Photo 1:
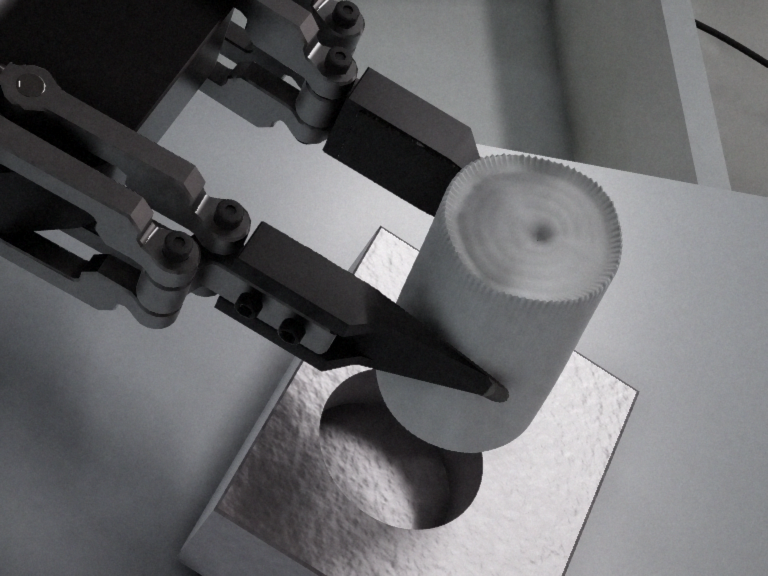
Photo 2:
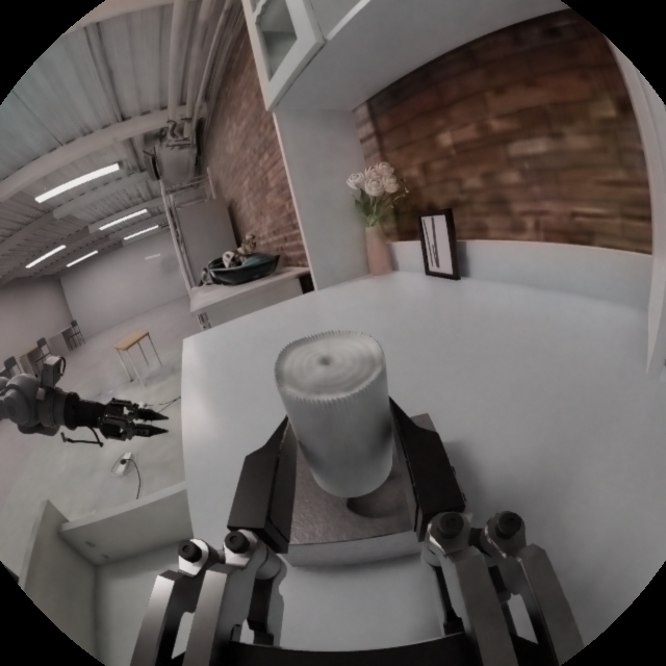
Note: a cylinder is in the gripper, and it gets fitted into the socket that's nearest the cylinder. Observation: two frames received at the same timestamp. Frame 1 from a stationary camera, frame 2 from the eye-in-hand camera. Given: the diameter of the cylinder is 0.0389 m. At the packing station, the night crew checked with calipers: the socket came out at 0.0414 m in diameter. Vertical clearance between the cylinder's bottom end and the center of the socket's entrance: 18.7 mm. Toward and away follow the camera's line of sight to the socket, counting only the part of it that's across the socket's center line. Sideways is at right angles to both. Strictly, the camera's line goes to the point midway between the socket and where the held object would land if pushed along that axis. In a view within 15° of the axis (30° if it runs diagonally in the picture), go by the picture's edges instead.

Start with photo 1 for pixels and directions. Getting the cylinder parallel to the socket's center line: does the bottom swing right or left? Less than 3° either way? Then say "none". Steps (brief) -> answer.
Bottom at (456, 381)
50 mm back along its center line: (516, 260)
If it were straight, that would be at (556, 274)
The difference has a component of 38.9 px left
At about 4.94 px/mm, that's 38.9 / 4.94 = 7.9 mm
Its rear end leans asin(7.9 / 50) = 9° that way, so its bottom points right
Answer: left
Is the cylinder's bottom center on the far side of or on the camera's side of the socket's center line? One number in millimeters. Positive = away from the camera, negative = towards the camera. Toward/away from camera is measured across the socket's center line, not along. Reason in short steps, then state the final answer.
Photo 1: bottom at (456, 381), socket at (402, 446)
Photo 2: bottom at (351, 463), socket at (378, 484)
Let g be the gap along the axis, d the offset away from photo 1's camera, and s the offset to the right in photo 1
s ≈ -1.3 mm
In photo 1 it looks 19.1 mm out along the axis: 0.56 g + 0.83 d = 19.1
In photo 2 it looks -10.4 mm across the axis (right is positive): -0.97 d + 0.25 s = -10.4
Solving: g = 18.7 mm, d = 10.4 mm
Answer: 10.4
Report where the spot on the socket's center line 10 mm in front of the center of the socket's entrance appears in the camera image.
(419, 429)
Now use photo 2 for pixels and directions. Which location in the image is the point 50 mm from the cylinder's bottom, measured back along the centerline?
(333, 388)
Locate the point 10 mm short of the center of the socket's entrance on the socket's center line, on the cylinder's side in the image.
(376, 472)
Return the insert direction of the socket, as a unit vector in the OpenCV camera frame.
[0.21, 0.91, 0.36]
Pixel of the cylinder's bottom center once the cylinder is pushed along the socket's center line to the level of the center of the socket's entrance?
(358, 485)
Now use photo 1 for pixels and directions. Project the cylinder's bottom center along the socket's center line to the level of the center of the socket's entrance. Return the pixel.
(423, 416)
